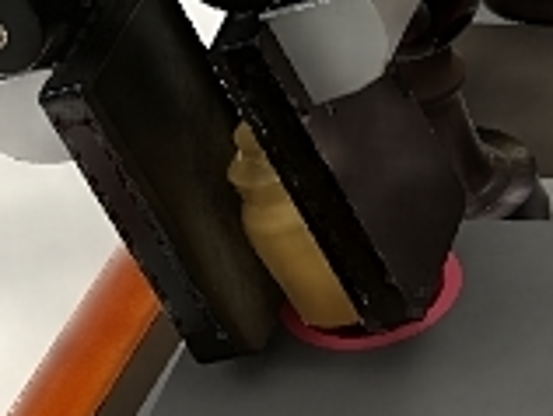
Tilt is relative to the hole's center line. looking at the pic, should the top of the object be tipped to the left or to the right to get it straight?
right

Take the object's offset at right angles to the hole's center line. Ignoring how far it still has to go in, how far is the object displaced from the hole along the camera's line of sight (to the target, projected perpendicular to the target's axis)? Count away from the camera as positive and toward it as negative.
-2.0 mm

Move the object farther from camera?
Yes

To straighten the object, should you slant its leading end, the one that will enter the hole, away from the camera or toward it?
away

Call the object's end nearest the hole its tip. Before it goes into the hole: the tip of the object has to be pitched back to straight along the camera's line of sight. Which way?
Away from the lens

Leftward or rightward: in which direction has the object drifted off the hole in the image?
Leftward

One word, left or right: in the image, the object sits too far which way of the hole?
left
